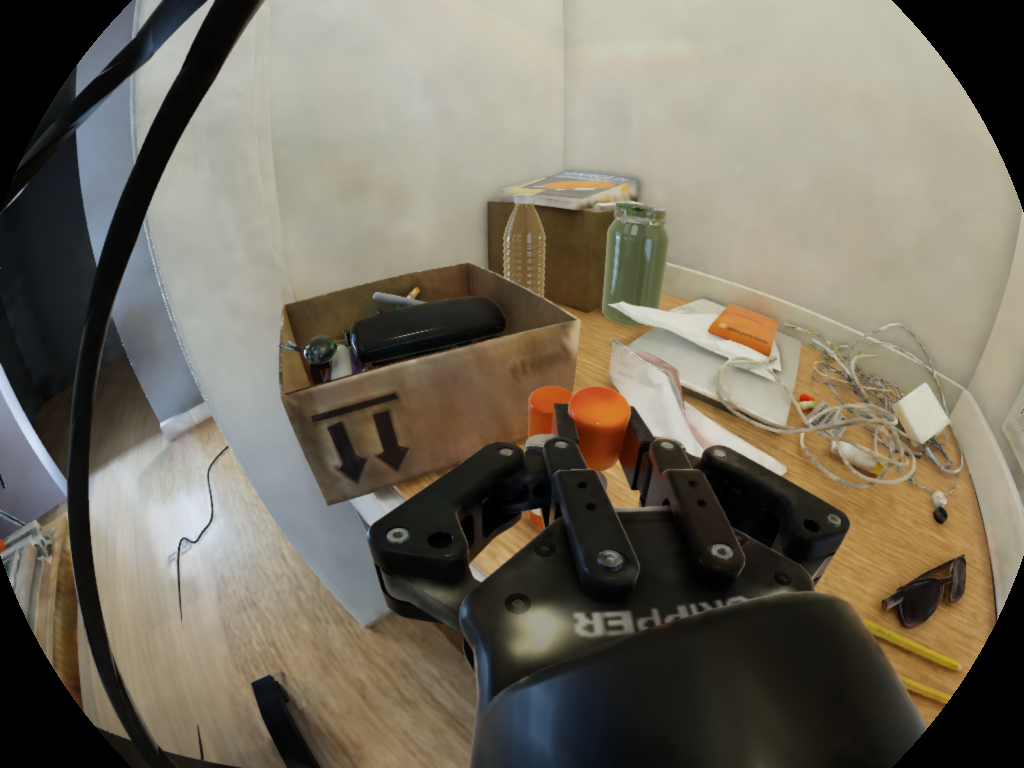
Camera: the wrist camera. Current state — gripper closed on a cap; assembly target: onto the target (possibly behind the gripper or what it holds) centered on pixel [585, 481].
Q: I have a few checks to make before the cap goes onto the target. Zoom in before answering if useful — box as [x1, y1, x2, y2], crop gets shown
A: [500, 360, 680, 540]
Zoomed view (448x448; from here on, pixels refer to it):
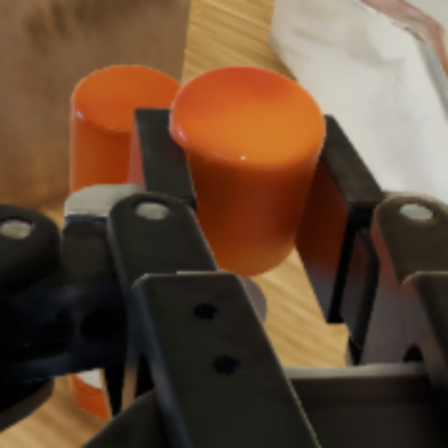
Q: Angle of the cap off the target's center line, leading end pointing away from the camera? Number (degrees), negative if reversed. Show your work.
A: If it were straight, the cap would be seen about 47° from end-on
It's seen about 43° from end-on
Its back end leans 47 - 43 = 4° closer to the camera, so its leading end points farther from the camera
So: 4
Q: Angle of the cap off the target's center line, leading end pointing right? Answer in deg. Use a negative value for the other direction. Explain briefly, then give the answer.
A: Leading end at x=227, y=223
20 mm back along its center line: x=244, y=145
If it were straight, that would be at x=241, y=139
The difference has a component of 3.6 px right
At about 5.81 px/mm, that's 3.6 / 5.81 = 0.6 mm
Its back end leans asin(0.6 / 20) = 2° that way, so its leading end points left
So: -2
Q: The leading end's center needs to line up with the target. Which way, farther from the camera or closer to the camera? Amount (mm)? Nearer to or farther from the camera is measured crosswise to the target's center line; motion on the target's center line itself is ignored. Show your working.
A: Leading end at x=227, y=223, target at x=213, y=303
Gap along the axis ≈ 16.9 mm
Pushed straight on, it lands at x=216, y=285
Its miss has a component of 17.7 px farther from the camera
Scale that way ≈ 3.75 px/mm
Offset = 17.7 / 3.75 = 4.7 mm
So: 4.7 mm closer
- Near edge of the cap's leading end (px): x=217, y=278
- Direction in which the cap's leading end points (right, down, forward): [0.00, 0.79, 0.62]
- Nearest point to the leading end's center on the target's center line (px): x=225, y=241
